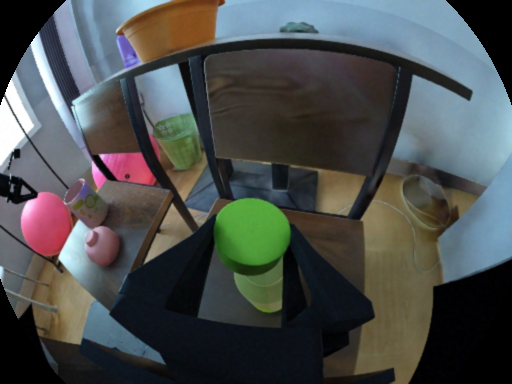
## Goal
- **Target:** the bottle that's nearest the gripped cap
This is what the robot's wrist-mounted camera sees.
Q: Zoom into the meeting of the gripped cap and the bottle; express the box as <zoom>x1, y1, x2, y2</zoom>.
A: <zoom>200, 200, 310, 310</zoom>
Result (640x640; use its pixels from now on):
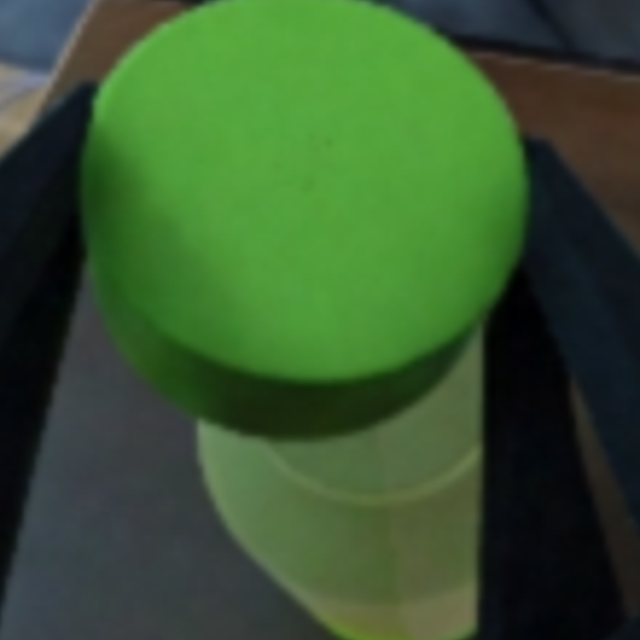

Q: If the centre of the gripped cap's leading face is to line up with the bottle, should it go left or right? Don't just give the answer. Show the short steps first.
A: Leading end at (290, 252), bottle at (372, 362)
Gap along the axis ≈ 40.2 mm
Pushed straight on, it lands at (322, 356)
Its miss has a component of 47.2 px left
Scale that way ≈ 6.55 px/mm
Offset = 47.2 / 6.55 = 7.2 mm
So: Right

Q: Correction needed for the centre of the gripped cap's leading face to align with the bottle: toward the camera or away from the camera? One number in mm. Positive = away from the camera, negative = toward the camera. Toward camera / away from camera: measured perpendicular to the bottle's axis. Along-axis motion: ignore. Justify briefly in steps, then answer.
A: Leading end at (290, 252), bottle at (372, 362)
Gap along the axis ≈ 40.2 mm
Pushed straight on, it lands at (322, 356)
Its miss has a component of 17.5 px away from the camera
Scale that way ≈ 6.07 px/mm
Offset = 17.5 / 6.07 = 2.9 mm
So: -2.9

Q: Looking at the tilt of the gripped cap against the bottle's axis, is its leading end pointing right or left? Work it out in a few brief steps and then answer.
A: Leading end at (290, 252)
20 mm back along its center line: (306, 171)
If it were straight, that would be at (266, 176)
The difference has a component of 39.9 px right
At about 9.5 px/mm, that's 39.9 / 9.5 = 4.2 mm
Its back end leans asin(4.2 / 20) = 12° that way, so its leading end points left
So: Left

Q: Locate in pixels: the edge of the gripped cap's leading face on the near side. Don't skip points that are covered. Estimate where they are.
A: (334, 440)

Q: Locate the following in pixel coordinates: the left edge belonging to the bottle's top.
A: (239, 393)

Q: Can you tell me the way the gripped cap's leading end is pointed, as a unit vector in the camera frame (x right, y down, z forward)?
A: [-0.11, 0.66, 0.75]

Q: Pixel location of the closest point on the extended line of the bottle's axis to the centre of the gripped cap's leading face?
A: (353, 259)
